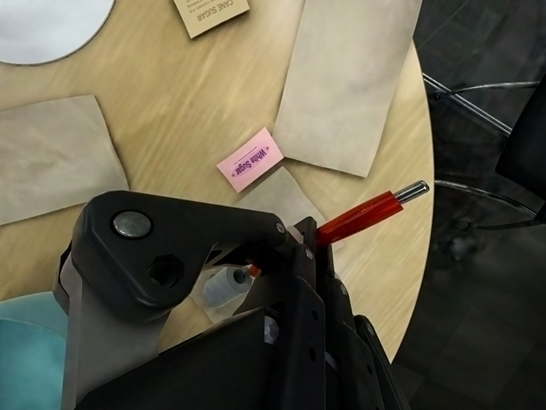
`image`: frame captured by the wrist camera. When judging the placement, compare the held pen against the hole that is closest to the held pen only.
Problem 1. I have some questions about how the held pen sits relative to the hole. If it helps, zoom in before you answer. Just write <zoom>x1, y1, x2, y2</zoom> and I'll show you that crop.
<zoom>200, 230, 300, 330</zoom>
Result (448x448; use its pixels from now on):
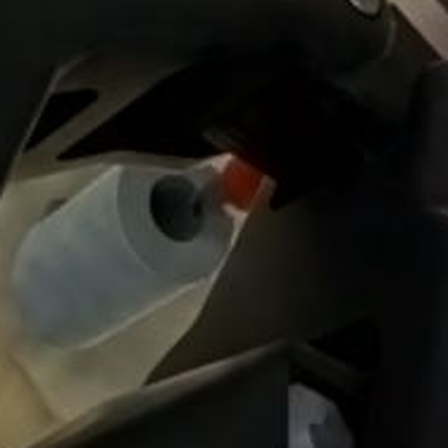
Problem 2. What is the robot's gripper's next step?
Tilt the held pen's rear end 4° up in the image and 3° away from the camera, pivoting on its leading end. Move the held pen 2.1 mm up in the image. Then push it straight in.
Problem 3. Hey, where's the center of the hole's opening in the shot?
(178, 207)
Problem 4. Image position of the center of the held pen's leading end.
(196, 208)
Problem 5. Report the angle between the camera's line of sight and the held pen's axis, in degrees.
39°
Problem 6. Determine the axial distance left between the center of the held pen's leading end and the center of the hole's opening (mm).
4.1 mm
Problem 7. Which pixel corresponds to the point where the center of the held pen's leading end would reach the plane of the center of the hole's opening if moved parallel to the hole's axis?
(183, 216)
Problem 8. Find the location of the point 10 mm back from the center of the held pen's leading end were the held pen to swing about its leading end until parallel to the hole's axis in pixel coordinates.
(227, 187)
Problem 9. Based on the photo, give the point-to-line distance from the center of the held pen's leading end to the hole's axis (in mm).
2.1 mm
